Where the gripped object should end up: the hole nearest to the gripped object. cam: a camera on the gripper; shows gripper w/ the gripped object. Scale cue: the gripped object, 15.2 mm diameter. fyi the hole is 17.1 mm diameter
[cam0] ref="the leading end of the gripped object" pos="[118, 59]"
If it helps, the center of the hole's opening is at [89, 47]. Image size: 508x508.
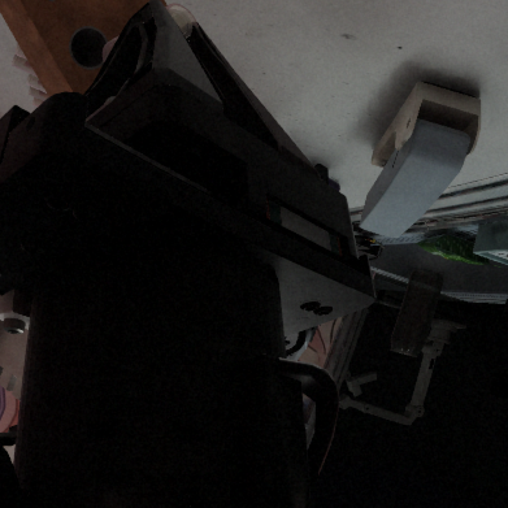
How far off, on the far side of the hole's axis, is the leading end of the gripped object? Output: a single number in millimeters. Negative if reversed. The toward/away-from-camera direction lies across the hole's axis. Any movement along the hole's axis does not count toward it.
-4.7
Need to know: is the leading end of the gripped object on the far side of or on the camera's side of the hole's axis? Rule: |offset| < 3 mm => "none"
camera's side
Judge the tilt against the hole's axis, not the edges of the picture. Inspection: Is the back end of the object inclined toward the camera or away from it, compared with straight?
The back end is inclined 13° away from the camera.
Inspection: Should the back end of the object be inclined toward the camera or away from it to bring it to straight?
The back end should be inclined 13° toward the camera.
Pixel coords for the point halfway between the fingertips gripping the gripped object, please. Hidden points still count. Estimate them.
[165, 21]
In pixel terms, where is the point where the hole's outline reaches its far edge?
[106, 42]
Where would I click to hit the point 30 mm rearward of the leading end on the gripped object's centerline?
[169, 30]
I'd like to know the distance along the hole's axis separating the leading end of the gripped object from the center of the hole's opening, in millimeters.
31.0 mm
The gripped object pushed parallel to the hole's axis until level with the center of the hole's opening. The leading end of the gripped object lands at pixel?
[85, 67]
